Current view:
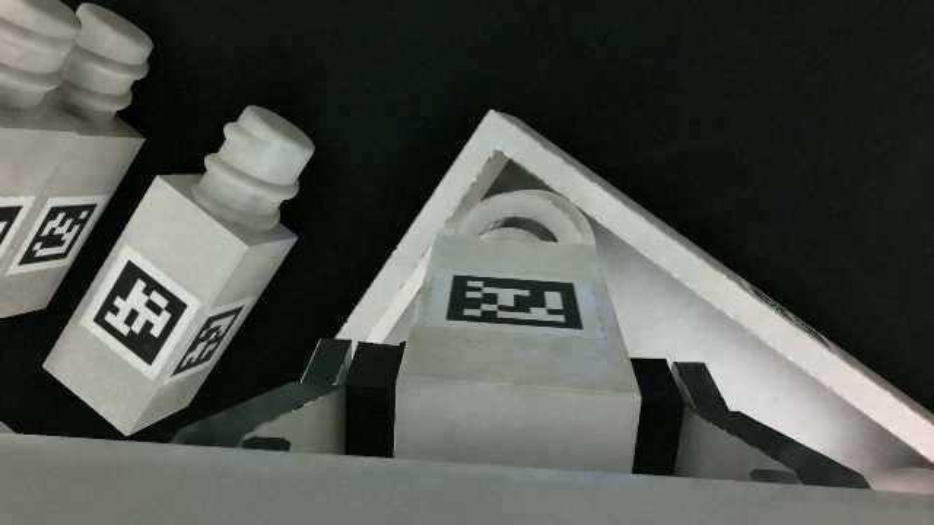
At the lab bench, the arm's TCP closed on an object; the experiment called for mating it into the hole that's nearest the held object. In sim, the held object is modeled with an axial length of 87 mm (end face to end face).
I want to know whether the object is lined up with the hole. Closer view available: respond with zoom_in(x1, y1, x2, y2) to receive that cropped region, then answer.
zoom_in(350, 165, 710, 525)
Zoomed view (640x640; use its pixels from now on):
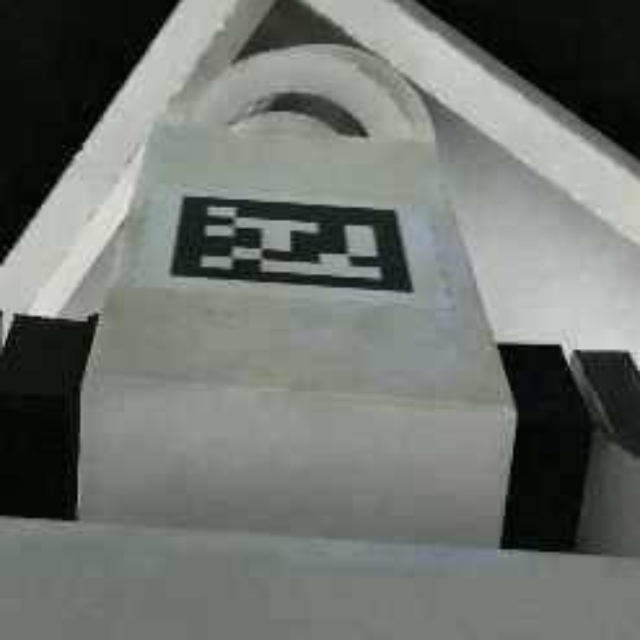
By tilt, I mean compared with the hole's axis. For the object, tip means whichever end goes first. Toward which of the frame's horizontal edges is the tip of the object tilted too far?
Toward the top edge
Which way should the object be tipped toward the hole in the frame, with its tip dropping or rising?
dropping
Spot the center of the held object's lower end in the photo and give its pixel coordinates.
[281, 186]
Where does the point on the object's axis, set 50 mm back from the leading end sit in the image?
[281, 358]
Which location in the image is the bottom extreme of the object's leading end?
[280, 262]
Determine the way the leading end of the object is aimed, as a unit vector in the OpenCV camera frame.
[0.04, -0.31, 0.95]
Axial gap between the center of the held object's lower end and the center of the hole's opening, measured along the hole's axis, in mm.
Can't tell exactly when looking along the axis: about 0 to 21 mm. A look from the side would settle it.
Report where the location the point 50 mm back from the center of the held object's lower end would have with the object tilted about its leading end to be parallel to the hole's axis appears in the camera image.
[186, 247]
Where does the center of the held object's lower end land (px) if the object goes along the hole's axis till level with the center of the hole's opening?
[287, 182]
